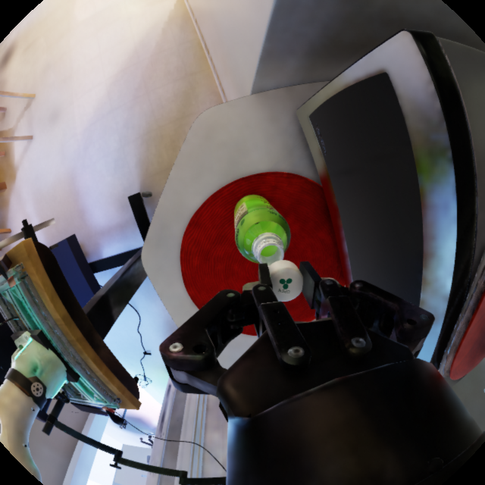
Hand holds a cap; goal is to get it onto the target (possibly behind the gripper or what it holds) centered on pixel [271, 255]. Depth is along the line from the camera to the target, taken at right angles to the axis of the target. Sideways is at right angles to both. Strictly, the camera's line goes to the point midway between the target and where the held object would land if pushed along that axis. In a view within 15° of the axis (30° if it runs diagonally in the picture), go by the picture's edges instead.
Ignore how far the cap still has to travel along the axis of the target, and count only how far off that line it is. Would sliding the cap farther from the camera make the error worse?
Yes

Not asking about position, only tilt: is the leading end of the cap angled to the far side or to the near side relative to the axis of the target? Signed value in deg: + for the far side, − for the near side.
6

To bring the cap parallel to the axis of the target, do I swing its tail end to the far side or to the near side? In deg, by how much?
Far side, 6°

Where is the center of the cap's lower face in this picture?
(281, 276)

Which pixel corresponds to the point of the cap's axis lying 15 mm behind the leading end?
(285, 284)

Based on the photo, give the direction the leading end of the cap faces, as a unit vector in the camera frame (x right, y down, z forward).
[0.00, -0.25, 0.97]

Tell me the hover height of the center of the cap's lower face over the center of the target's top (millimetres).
27 mm

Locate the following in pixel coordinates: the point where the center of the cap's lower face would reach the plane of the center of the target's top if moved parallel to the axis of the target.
(276, 262)

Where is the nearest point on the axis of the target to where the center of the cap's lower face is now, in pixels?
(276, 268)
